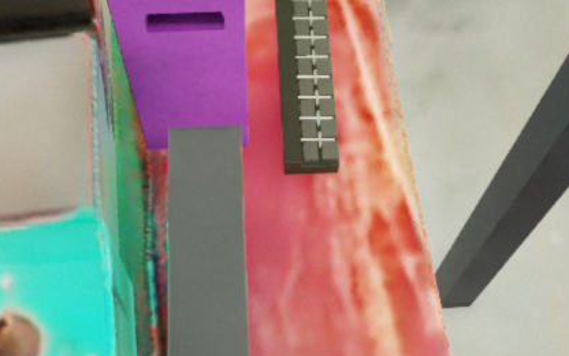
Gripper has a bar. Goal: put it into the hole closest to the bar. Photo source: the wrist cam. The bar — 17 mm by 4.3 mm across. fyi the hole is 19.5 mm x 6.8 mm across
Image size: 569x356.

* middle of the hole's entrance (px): [184, 22]
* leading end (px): [205, 128]
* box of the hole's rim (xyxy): [144, 11, 224, 32]
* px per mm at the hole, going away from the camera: 2.7
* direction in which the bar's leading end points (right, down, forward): [-0.03, -0.93, 0.36]
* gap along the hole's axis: 28.9 mm
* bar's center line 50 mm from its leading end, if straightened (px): [207, 334]
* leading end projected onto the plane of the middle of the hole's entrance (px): [204, 26]
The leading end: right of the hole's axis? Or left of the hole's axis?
right
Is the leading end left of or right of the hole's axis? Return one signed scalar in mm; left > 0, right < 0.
-4.8
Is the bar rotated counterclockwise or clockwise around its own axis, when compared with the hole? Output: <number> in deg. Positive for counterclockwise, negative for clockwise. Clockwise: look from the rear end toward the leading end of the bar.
-1
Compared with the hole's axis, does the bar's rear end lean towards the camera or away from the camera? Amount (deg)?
towards, 1 degree
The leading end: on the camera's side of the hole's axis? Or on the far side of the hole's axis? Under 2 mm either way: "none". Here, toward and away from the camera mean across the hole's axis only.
none
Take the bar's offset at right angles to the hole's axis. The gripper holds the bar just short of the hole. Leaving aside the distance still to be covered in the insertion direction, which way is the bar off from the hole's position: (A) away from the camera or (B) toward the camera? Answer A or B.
A
